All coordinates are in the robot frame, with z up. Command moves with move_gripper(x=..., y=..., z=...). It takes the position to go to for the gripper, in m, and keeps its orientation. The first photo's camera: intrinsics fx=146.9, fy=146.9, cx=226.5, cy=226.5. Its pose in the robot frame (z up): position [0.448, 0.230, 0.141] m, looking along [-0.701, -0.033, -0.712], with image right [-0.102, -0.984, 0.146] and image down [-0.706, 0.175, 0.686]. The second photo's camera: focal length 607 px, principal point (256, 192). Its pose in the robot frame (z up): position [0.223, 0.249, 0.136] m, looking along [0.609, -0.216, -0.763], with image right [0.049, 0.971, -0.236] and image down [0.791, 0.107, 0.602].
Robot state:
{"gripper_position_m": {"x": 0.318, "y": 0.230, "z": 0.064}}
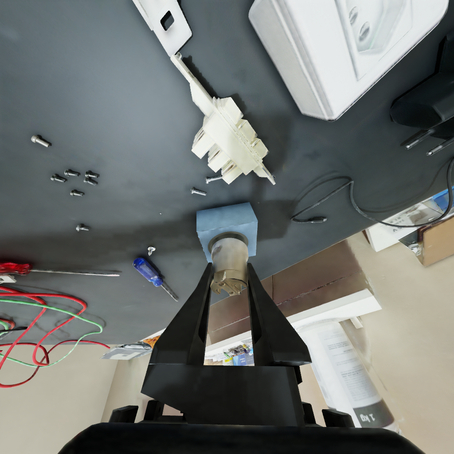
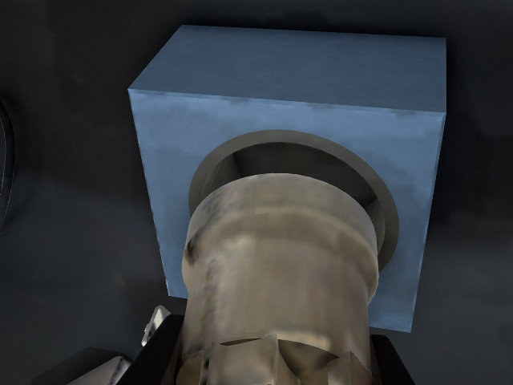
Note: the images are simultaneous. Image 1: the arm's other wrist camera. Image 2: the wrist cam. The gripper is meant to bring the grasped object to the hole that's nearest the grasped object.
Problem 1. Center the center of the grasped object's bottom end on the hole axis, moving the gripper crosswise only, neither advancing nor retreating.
move_gripper(x=0.318, y=0.231, z=0.064)
